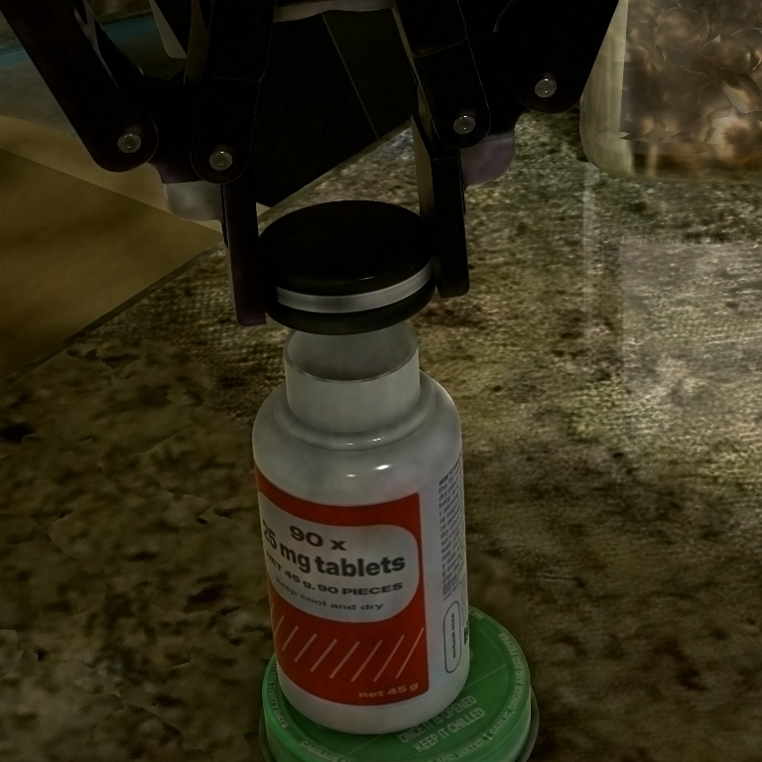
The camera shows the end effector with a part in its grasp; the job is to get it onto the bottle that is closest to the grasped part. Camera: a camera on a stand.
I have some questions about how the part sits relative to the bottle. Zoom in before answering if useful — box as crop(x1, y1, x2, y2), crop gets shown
crop(240, 190, 480, 430)
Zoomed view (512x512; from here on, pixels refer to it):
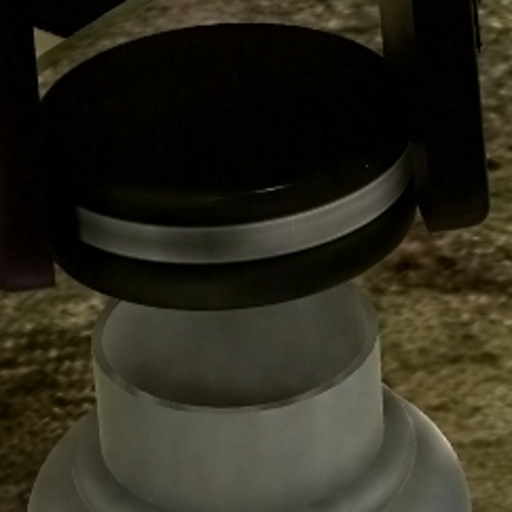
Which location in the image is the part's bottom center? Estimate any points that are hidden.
(230, 220)
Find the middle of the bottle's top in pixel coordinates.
(234, 331)
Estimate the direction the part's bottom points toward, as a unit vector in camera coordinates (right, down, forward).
[0.07, 0.86, 0.51]
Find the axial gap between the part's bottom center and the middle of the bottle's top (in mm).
17.1 mm
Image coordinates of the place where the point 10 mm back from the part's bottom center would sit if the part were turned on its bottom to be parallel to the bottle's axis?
(224, 140)
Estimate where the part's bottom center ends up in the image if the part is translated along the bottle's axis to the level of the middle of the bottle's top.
(240, 353)
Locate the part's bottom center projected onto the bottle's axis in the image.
(224, 198)
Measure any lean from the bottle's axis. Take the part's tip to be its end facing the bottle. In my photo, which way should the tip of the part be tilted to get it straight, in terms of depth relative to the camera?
Away from the camera
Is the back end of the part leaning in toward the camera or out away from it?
away
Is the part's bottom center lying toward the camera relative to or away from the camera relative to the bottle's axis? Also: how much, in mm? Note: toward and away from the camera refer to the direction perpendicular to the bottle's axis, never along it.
Toward, 4.5 mm
